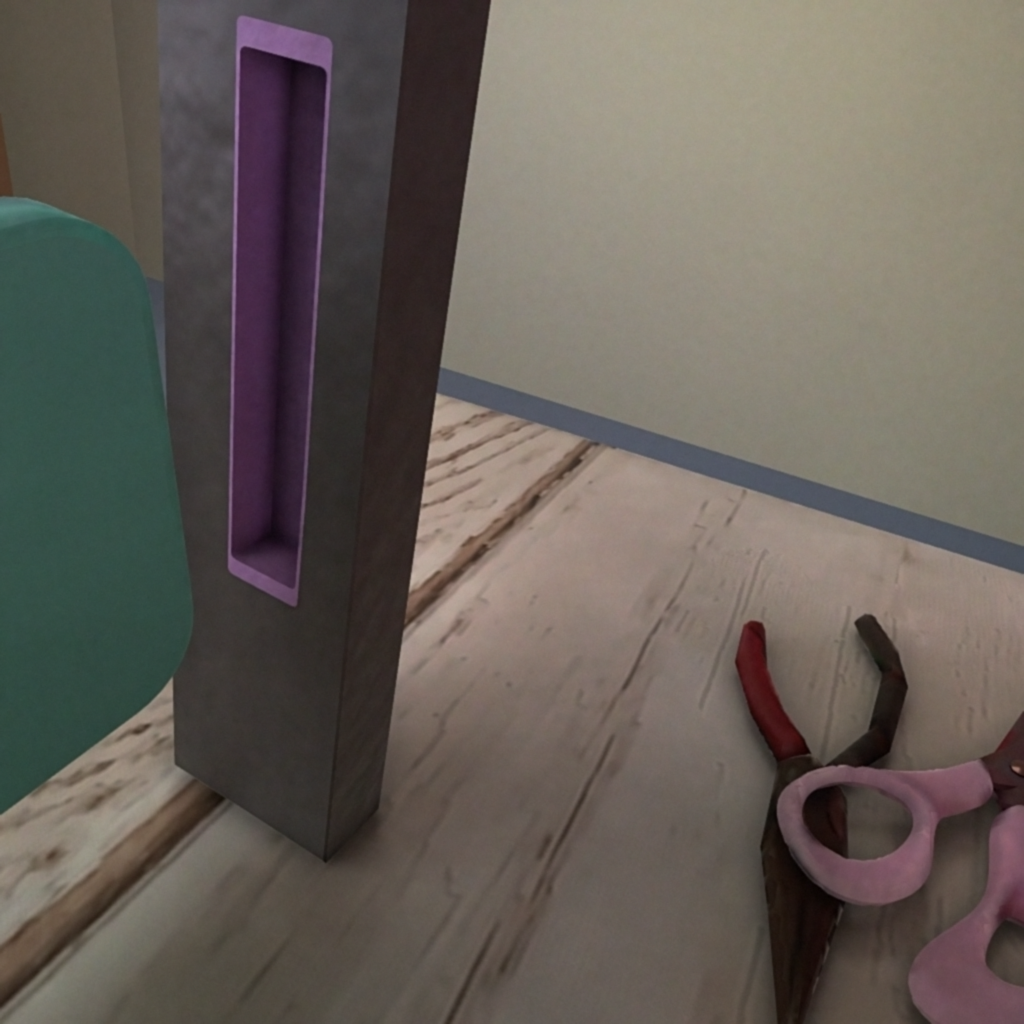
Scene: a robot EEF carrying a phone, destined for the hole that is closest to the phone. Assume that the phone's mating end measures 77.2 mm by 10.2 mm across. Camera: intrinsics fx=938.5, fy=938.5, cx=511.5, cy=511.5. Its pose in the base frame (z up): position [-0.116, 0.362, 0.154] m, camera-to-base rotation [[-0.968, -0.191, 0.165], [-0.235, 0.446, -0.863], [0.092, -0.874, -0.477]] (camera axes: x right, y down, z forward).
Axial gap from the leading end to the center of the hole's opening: 19.5 mm
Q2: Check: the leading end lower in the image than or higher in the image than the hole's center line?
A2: Lower
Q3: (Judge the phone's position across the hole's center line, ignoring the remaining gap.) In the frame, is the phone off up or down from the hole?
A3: down
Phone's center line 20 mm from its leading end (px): (25, 526)
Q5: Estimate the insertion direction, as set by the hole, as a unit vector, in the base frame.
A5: [-0.27, -0.96, 0.00]
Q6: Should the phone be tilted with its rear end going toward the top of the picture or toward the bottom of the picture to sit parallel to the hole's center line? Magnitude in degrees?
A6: Up, 4°
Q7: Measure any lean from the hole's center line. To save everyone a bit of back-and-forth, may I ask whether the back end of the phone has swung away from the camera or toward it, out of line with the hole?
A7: Away
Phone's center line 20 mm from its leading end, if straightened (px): (26, 512)
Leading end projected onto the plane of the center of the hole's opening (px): (250, 418)
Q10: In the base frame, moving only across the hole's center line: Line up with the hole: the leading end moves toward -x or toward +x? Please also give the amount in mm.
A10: -x, 4.7 mm
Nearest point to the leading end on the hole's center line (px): (171, 389)
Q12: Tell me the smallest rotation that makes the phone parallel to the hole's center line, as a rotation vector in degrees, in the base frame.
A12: [6, -2, 3]
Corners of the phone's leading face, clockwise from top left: (91, 230), (148, 254), (200, 636), (156, 608)
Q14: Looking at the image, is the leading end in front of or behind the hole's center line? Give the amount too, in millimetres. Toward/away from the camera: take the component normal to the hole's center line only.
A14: Behind, 10.3 mm
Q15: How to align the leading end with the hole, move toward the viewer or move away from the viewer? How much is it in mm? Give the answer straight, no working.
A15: Toward, 10.3 mm
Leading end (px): (153, 459)
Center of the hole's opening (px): (271, 353)
